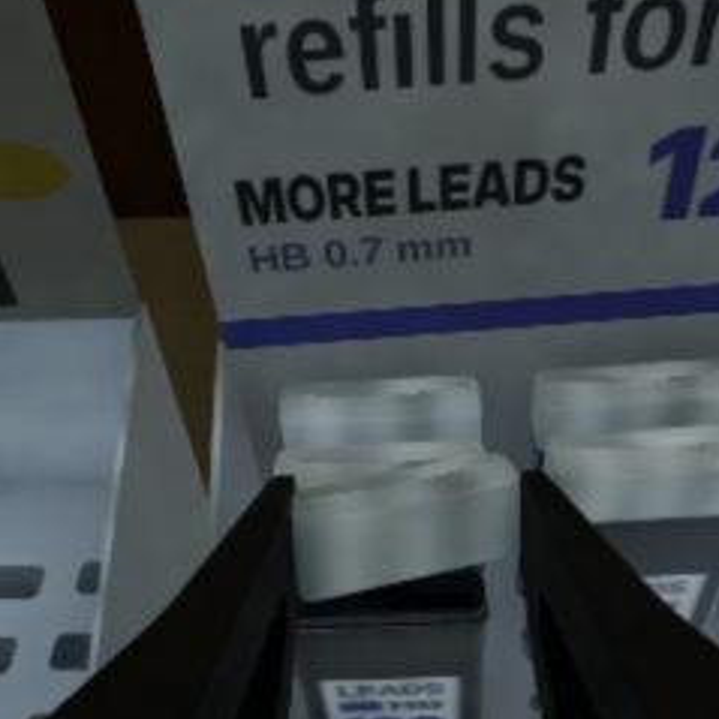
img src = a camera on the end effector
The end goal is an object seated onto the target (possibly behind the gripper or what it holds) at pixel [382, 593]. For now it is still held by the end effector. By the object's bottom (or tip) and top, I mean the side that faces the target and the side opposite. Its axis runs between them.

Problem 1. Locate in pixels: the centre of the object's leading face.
[409, 559]

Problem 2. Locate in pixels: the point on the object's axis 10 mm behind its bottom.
[406, 496]

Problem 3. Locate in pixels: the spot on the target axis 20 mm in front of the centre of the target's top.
[375, 519]

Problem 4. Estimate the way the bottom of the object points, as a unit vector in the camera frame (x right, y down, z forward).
[0.04, 0.97, 0.22]

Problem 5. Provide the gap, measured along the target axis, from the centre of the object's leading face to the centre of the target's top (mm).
12.2

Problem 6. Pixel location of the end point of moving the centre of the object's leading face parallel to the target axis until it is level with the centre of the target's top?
[411, 602]

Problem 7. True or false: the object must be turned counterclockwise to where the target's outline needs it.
False

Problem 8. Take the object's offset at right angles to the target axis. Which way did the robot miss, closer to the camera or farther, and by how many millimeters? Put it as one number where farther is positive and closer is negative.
-1.8 mm

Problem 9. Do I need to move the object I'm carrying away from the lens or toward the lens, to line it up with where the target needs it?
I need to move it away from the lens.

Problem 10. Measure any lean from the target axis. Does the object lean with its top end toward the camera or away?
away

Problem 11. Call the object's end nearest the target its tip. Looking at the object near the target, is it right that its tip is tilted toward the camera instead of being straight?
Yes

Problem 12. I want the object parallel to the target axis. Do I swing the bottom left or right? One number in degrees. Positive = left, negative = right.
-1.7

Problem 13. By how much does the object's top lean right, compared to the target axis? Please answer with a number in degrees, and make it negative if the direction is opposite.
1.7

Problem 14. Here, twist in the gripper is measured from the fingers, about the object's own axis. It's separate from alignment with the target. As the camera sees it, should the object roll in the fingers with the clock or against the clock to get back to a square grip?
with the clock

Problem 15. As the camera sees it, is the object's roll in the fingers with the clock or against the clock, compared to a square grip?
against the clock
